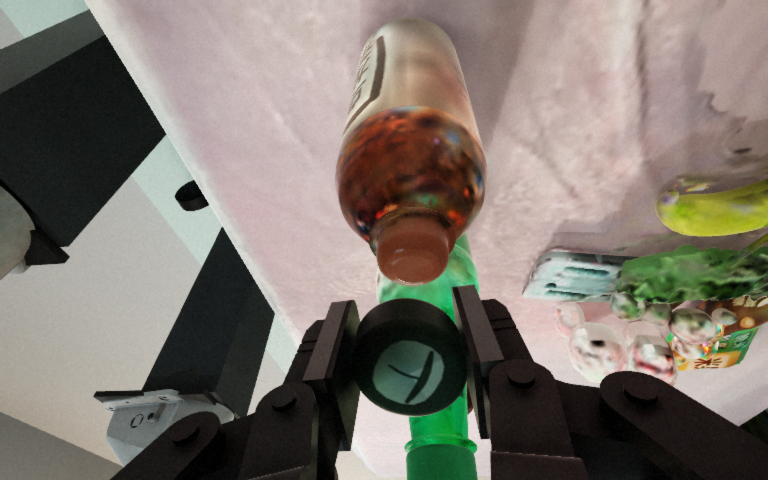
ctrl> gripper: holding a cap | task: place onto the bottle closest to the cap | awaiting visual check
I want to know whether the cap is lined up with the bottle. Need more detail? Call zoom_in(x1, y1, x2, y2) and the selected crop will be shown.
zoom_in(290, 180, 540, 430)
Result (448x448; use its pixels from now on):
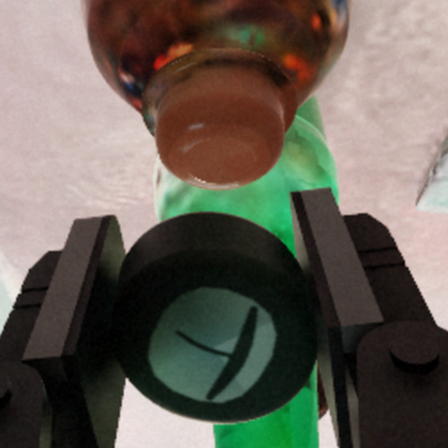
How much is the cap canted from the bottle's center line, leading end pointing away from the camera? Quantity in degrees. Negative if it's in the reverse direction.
28
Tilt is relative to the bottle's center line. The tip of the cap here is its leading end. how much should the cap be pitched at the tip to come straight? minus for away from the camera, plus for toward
+28°
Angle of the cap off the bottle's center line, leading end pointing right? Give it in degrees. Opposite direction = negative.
1
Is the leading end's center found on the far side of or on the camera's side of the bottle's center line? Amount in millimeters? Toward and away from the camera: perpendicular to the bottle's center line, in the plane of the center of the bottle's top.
0 mm
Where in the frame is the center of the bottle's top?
(220, 161)
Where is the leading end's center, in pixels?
(211, 287)
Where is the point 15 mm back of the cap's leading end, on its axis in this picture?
(210, 343)
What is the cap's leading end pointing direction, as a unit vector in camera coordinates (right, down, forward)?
[0.07, -0.29, 0.95]
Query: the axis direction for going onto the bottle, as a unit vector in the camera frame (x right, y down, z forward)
[0.03, -0.70, 0.71]
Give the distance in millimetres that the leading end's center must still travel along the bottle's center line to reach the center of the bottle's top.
27 mm
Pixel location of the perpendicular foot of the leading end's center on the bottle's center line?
(224, 286)
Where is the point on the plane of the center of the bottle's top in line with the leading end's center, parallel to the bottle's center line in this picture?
(208, 163)
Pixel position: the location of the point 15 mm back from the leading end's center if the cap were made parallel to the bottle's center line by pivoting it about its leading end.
(213, 376)
